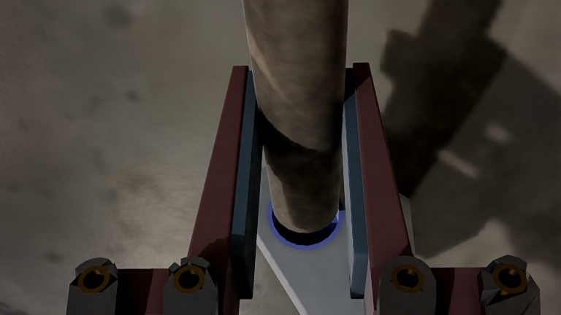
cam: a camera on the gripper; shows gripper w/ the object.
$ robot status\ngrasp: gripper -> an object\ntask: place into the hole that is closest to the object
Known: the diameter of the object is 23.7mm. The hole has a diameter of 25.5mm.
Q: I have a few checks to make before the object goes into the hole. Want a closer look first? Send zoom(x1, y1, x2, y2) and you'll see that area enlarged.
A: zoom(140, 30, 420, 310)
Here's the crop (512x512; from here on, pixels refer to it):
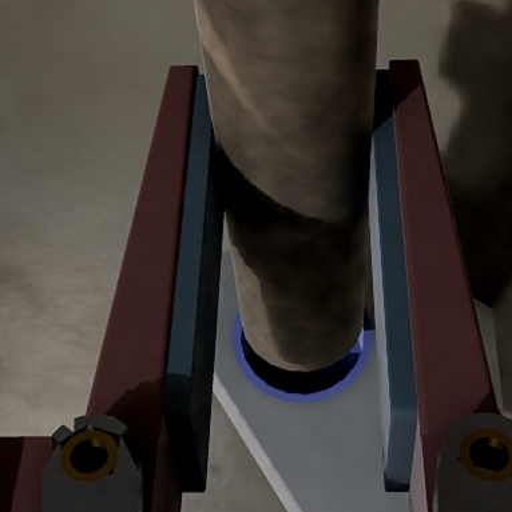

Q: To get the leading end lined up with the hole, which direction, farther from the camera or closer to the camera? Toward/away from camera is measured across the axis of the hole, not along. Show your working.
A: Leading end at (302, 319), hole at (301, 335)
Gap along the axis ≈ 13.2 mm
Pushed straight in, it lands at (305, 342)
Its miss has a component of 8.0 px closer to the camera
Scale that way ≈ 4.52 px/mm
Offset = 8.0 / 4.52 = 1.8 mm
Answer: Farther

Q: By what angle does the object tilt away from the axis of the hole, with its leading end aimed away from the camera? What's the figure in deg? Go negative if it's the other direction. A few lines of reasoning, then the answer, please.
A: If it were straight, the object would be seen about 21° from end-on
It's seen about 27° from end-on
Its back end leans 27 - 21 = 6° farther from the camera, so its leading end points closer to the camera
Answer: -6

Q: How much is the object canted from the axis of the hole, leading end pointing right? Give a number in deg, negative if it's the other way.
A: -1

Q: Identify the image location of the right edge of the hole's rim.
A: (363, 328)

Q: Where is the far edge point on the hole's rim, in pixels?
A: (296, 278)

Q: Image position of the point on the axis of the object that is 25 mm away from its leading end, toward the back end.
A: (299, 255)

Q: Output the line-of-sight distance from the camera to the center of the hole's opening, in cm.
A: 21.8 cm
